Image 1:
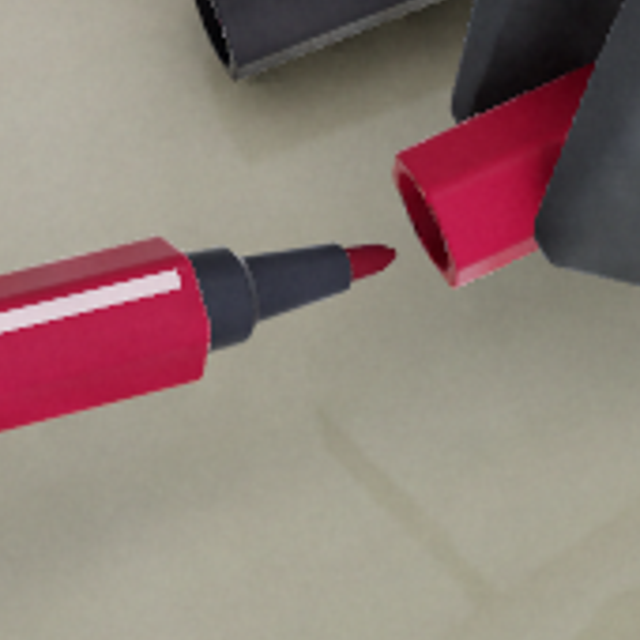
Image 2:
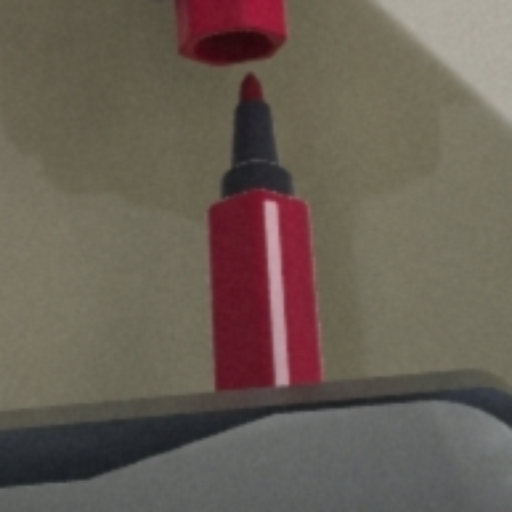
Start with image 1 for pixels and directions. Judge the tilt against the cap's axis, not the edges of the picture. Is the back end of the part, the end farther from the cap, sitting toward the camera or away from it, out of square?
Toward the camera

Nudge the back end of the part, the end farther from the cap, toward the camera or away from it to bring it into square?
Away from it

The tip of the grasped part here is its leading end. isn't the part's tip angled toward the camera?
no

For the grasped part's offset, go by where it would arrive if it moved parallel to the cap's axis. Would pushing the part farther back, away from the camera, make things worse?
No

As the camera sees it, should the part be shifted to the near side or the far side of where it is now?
the far side

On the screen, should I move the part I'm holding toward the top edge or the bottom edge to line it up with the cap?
top

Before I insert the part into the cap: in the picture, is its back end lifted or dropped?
Lifted

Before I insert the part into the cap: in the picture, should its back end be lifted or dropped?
Dropped

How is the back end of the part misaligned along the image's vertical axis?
Tilted up
